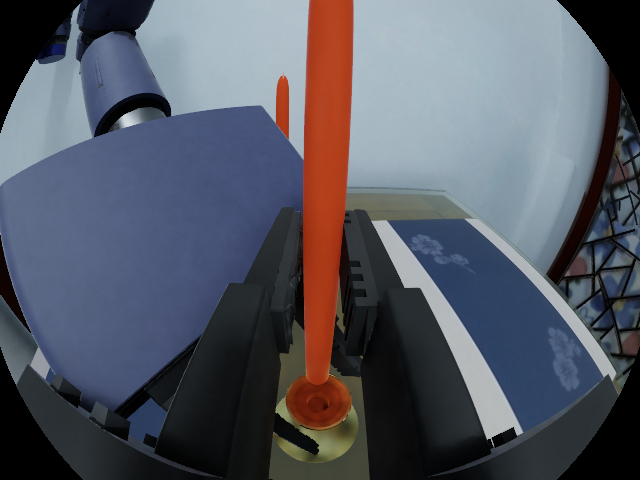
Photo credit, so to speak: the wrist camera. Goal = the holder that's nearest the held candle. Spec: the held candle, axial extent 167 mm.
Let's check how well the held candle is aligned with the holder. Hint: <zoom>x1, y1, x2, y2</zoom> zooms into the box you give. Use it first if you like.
<zoom>260, 320, 390, 450</zoom>
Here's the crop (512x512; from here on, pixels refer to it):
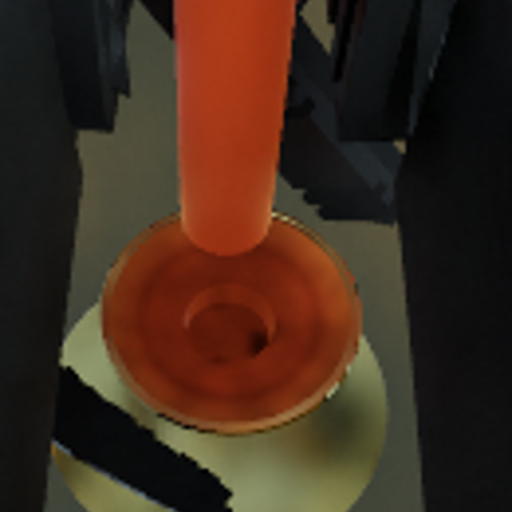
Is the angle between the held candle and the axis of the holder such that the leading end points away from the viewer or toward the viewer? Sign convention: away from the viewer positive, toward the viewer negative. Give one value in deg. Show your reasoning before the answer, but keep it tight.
If it were straight, the held candle would be seen about 23° from end-on
It's seen about 27° from end-on
Its tail end leans 27 - 23 = 4° away from the viewer, so its leading end points toward the viewer
Final answer: -4
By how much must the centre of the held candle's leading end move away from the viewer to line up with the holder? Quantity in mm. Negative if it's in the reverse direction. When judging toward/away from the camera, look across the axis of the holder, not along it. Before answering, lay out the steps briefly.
Leading end at (225, 220), holder at (230, 313)
Gap along the axis ≈ 8.4 mm
Pushed straight in, it lands at (223, 242)
Its miss has a component of 69.1 px away from the viewer
Scale that way ≈ 6.5 px/mm
Offset = 69.1 / 6.5 = 10.6 mm
Final answer: -10.6
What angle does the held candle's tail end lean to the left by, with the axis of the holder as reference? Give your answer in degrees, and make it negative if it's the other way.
1
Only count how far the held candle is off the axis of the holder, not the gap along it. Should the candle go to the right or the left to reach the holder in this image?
The right
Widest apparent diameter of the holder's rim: 232 px
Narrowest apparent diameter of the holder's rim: 203 px
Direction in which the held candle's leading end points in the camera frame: [-0.03, 0.87, 0.50]
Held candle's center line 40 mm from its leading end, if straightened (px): (239, 61)
